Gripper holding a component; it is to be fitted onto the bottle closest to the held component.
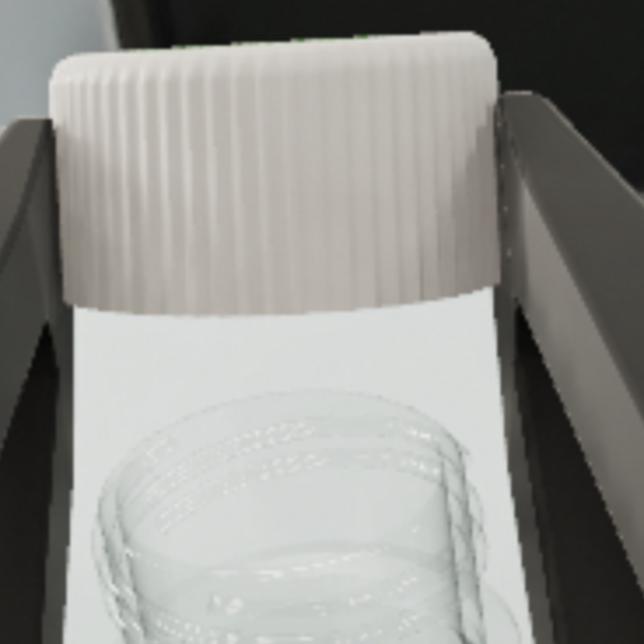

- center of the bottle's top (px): (277, 475)
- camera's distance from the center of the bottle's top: 15.0 cm
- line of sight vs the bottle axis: 60°
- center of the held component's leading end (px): (280, 284)
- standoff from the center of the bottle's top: 15.6 mm
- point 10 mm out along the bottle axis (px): (257, 357)
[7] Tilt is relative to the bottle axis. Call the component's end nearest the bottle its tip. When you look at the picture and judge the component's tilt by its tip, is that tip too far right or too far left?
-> The tip is too far left.
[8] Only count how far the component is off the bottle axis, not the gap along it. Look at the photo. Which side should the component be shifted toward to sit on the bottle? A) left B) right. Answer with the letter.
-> A
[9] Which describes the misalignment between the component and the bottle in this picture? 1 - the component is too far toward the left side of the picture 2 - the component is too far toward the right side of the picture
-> 2
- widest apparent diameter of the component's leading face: 447 px
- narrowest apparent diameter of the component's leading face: 57 px
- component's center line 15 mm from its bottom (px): (270, 72)
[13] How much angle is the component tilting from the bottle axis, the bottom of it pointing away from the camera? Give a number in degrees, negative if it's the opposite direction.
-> -17
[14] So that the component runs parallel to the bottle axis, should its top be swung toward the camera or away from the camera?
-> toward
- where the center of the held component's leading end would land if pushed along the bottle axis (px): (310, 473)
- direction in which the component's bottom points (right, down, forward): [0.06, 0.99, 0.12]
